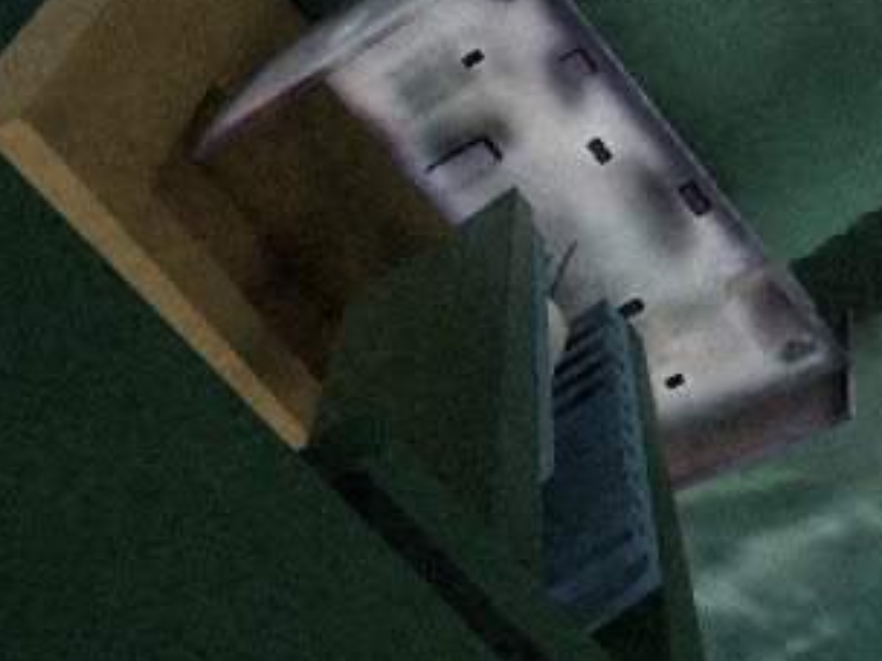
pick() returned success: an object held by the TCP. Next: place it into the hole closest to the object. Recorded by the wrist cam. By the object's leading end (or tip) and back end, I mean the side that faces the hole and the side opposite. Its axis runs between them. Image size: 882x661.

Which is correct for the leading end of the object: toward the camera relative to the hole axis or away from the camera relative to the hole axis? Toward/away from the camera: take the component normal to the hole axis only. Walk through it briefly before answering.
Leading end at [407, 311], hole at [347, 329]
Gap along the axis ≈ 13.1 mm
Pushed straight in, it lands at [327, 338]
Its miss has a component of 22.6 px toward the camera
Scale that way ≈ 4.46 px/mm
Offset = 22.6 / 4.46 = 5.1 mm
=> Toward
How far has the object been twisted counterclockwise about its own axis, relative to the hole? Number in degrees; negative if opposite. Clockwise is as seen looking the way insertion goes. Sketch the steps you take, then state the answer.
Across its leading end, its midline runs from [221, 109] to [570, 488]
Matched to the hole, that would run from [215, 120] to [572, 476]
So it's rolled about 4° clockwise
=> -4
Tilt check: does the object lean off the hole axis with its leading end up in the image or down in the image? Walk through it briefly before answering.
Leading end at [407, 311]
30 mm back along its center line: [596, 207]
If it were straight, that would be at [611, 241]
The difference has a component of 37.4 px up in the image
At about 8.52 px/mm, that's 37.4 / 8.52 = 4.4 mm
Its back end leans asin(4.4 / 30) = 8° that way, so its leading end points down in the image
=> Down
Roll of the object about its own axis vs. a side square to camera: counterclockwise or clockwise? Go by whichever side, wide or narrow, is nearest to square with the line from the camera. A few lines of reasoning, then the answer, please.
Across its leading end, its midline runs from [221, 109] to [570, 488]
Square to the camera, that would run from [276, 71] to [539, 552]
So it's rolled about 25° counterclockwise
=> Counterclockwise
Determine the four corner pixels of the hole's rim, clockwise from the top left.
[213, 80], [503, 440], [471, 558], [147, 186]
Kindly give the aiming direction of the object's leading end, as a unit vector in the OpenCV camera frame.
[-0.78, 0.44, 0.45]
